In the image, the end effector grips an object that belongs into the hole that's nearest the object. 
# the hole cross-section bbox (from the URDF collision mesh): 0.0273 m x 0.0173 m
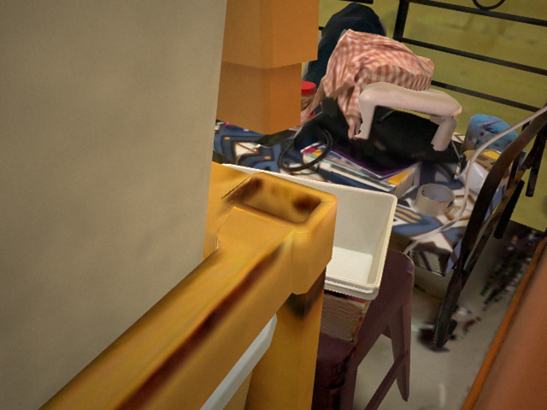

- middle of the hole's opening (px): [279, 199]
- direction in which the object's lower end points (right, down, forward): [0.01, 0.88, 0.47]
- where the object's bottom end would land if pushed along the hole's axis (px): [259, 193]
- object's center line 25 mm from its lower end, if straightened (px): [255, 39]
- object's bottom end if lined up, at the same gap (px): [279, 125]
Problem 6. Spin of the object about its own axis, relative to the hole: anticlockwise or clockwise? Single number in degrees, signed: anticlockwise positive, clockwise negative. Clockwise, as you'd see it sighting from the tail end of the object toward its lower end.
-14
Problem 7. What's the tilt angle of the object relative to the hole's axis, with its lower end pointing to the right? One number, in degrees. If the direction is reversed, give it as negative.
0
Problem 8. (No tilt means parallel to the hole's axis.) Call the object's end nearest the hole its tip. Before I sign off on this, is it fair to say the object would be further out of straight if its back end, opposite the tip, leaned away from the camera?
Yes
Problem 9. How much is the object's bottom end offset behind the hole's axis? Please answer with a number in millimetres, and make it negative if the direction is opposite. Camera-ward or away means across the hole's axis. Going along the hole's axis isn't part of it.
4
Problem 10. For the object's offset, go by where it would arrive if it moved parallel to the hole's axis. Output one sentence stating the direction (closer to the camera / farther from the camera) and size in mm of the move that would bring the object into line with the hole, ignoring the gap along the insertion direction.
Move it 4 mm closer to the camera.
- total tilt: 7 degrees
